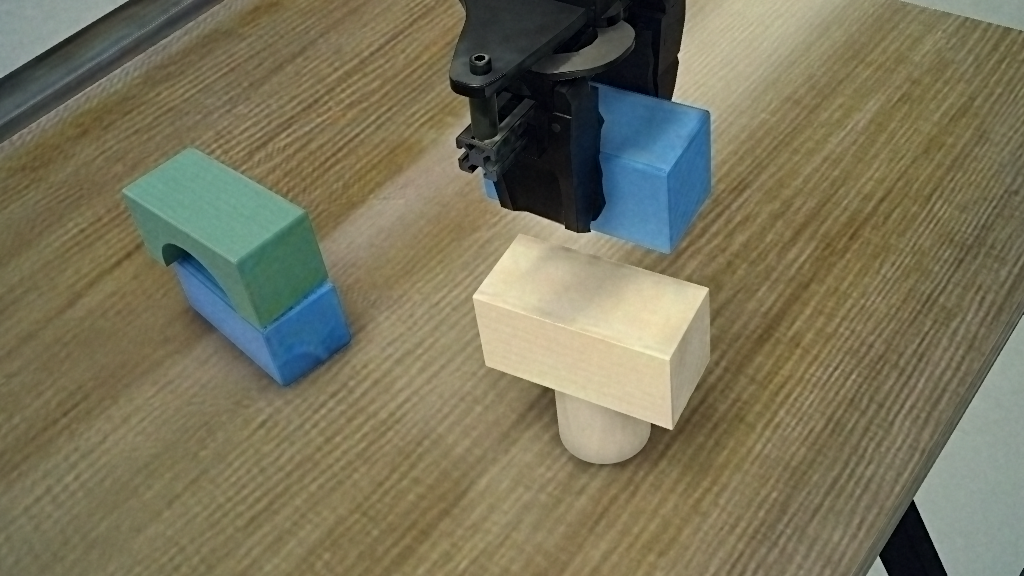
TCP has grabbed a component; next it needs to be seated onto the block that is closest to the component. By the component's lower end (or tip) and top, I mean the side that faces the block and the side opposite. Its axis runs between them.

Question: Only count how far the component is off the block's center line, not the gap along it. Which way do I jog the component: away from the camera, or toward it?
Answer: toward

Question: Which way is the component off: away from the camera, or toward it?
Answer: away

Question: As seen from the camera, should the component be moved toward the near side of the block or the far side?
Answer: near

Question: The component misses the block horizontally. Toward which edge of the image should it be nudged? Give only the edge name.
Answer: left

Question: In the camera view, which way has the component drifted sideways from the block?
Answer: To the right

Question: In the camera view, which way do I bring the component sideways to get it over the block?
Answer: To the left

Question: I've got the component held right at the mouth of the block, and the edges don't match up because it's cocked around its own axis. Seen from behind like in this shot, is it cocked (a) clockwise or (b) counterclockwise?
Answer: a

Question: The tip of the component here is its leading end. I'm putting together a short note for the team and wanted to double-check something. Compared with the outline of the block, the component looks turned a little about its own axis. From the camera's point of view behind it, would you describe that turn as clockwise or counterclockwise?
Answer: Clockwise

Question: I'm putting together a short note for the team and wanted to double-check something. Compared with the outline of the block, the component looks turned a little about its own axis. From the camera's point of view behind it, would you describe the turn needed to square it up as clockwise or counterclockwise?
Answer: Counterclockwise
